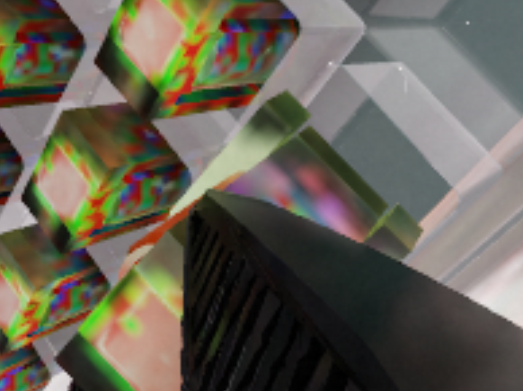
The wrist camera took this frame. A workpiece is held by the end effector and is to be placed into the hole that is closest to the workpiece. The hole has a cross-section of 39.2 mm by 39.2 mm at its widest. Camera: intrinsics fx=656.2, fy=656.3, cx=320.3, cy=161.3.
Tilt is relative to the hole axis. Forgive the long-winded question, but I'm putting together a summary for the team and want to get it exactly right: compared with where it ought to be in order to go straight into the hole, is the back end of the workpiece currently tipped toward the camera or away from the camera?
Toward
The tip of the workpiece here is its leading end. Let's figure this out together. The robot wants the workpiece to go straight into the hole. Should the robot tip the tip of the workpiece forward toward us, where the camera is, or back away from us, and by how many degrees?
Forward toward us, 6 degrees.
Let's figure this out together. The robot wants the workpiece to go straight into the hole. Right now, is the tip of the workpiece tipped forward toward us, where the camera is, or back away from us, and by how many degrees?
Back away from us, 6 degrees.
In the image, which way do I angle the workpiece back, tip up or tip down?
Tip down
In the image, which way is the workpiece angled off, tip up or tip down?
Tip up
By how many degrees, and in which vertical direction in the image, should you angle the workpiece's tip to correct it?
12° down
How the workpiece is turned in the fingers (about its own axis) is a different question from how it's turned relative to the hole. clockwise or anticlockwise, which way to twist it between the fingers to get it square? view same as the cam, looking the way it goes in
anticlockwise
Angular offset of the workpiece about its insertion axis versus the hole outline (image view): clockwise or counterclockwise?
clockwise
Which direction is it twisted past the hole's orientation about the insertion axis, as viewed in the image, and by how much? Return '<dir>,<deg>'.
clockwise,4
